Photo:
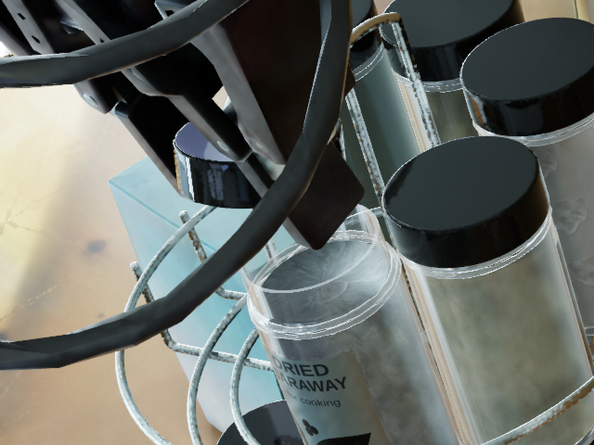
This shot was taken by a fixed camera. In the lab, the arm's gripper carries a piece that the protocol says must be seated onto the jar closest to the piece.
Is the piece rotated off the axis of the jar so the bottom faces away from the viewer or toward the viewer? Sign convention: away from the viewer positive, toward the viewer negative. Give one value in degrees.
-9
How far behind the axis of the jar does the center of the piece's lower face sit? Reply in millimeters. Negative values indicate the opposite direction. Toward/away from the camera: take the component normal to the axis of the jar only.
-5
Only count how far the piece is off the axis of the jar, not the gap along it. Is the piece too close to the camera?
Yes.
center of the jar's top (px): (308, 245)
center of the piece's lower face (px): (262, 175)
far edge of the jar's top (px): (293, 208)
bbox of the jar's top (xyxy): [238, 200, 379, 292]
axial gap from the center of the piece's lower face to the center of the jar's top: 29 mm
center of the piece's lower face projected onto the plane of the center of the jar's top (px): (295, 262)
